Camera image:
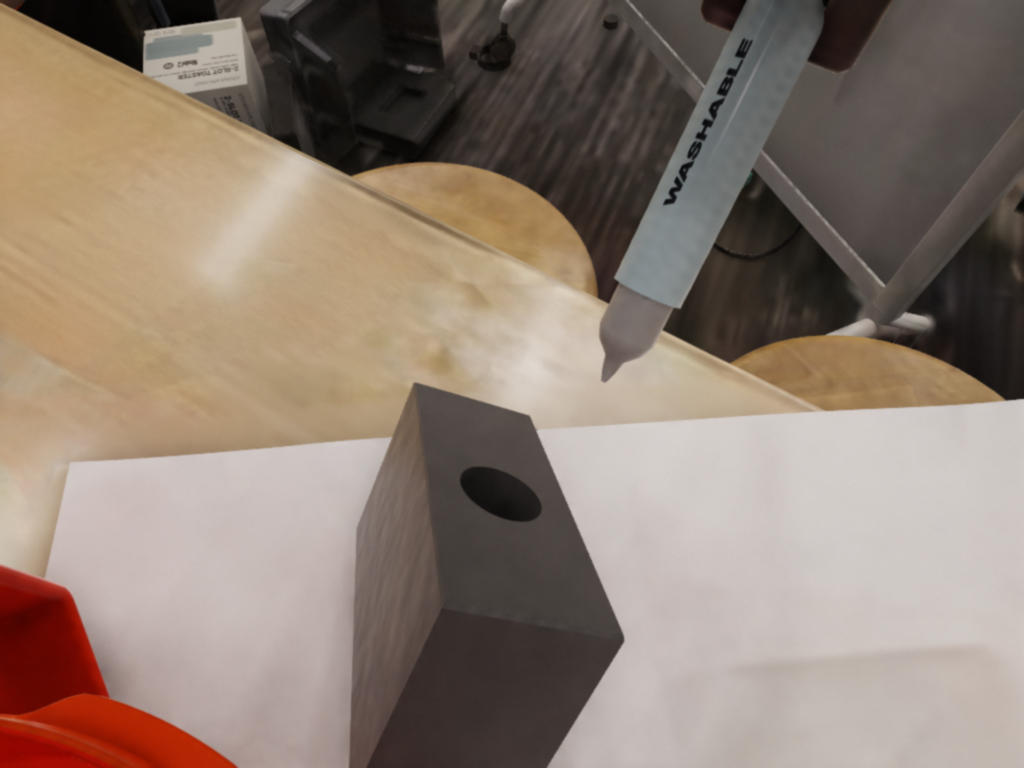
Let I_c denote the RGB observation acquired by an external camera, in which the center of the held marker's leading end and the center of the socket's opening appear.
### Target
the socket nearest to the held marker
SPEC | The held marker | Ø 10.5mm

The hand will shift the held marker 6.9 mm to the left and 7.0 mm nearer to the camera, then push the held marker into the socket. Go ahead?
Not yet. That move goes the wrong way. Tilt the held marker's tail end 3° nearer to the camera, pivoting on its leading end. Move the held marker 6.9 mm to the left and 7.0 mm further from the camera. Then guide it straight in.
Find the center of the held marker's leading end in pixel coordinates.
(603, 381)
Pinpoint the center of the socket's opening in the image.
(501, 492)
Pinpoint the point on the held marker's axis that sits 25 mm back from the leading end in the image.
(680, 226)
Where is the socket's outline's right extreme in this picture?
(540, 512)
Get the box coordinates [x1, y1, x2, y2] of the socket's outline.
[460, 466, 541, 521]
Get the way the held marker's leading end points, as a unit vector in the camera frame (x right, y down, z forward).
[-0.39, 0.87, 0.30]
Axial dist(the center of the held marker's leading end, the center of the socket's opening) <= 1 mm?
No
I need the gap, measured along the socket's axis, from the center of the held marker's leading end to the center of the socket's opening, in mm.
28.8
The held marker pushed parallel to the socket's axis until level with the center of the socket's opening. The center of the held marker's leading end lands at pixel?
(528, 529)
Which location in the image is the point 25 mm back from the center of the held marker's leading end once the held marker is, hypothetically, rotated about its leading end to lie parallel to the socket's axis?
(681, 227)
